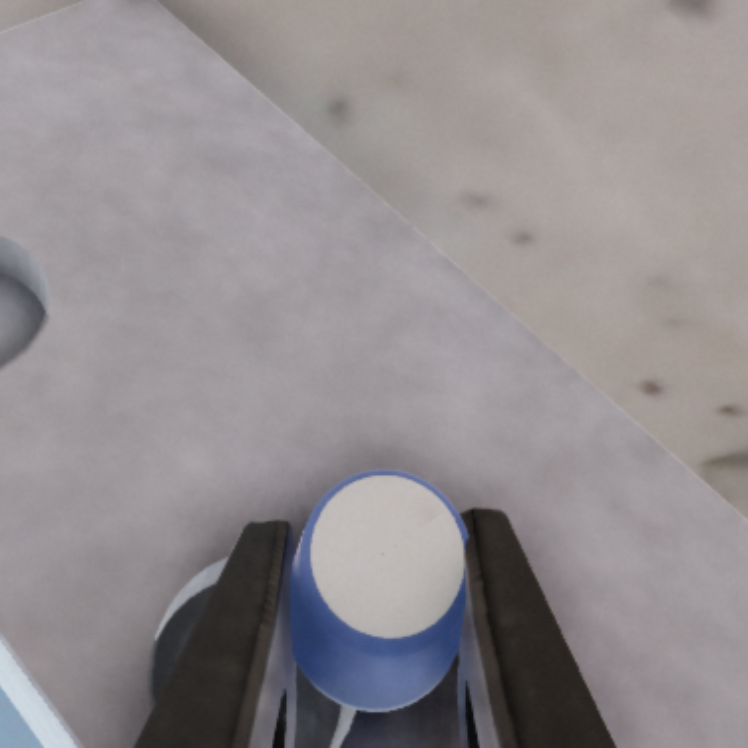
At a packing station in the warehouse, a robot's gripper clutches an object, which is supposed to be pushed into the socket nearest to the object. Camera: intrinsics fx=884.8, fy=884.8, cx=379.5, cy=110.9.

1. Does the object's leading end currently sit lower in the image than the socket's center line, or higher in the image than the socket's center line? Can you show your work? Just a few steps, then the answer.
Leading end at [373, 605], socket at [258, 664]
Gap along the axis ≈ 9.2 mm
Pushed straight in, it lands at [353, 630]
Its miss has a component of 41.2 px up in the image
Scale that way ≈ 10.01 px/mm
Offset = 41.2 / 10.01 = 4.1 mm
=> higher

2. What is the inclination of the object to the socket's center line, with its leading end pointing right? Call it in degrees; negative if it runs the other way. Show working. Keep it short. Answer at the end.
Leading end at [373, 605]
10 mm back along its center line: [382, 572]
If it were straight, that would be at [399, 574]
The difference has a component of 16.5 px left
At about 9.54 px/mm, that's 16.5 / 9.54 = 1.7 mm
Its back end leans asin(1.7 / 10) = 10° that way, so its leading end points right
=> +10

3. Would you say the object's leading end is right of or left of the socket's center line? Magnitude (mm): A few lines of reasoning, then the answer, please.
Leading end at [373, 605], socket at [258, 664]
Gap along the axis ≈ 9.2 mm
Pushed straight in, it lands at [353, 630]
Its miss has a component of 92.5 px right
Scale that way ≈ 8.68 px/mm
Offset = 92.5 / 8.68 = 10.7 mm
=> 10.7 mm right

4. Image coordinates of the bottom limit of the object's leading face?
[373, 713]

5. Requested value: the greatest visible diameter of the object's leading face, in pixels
200

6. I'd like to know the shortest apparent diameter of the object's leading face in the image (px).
180

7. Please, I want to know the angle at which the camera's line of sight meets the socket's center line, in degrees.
16

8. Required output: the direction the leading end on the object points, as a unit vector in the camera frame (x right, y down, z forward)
[-0.09, 0.72, 0.69]

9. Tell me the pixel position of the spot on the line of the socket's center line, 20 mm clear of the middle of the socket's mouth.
[295, 608]
